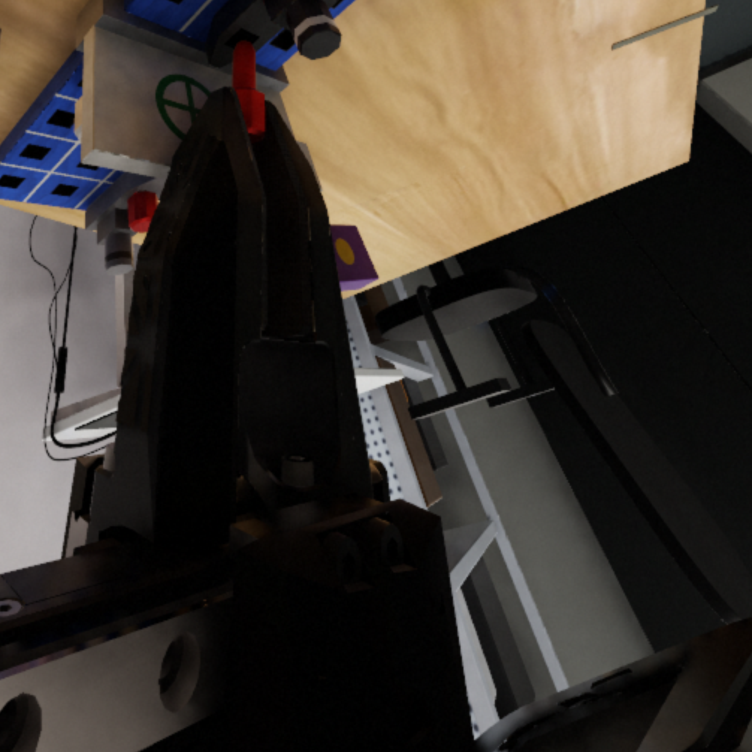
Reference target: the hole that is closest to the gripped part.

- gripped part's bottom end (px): x=244, y=43
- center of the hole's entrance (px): x=242, y=40
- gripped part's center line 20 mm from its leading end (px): x=243, y=111
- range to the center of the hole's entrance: 13.9 cm
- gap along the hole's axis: 1.6 mm
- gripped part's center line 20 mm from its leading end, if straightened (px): x=261, y=101
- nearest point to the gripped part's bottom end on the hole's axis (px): x=243, y=44
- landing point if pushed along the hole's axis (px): x=243, y=39
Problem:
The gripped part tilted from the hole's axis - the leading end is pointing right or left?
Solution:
right
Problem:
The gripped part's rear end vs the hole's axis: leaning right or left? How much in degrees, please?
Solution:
left, 15°
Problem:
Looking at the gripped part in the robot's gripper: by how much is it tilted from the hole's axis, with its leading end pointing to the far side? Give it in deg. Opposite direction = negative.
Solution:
-12
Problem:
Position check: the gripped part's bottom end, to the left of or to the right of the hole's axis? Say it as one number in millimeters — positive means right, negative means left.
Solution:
0.4
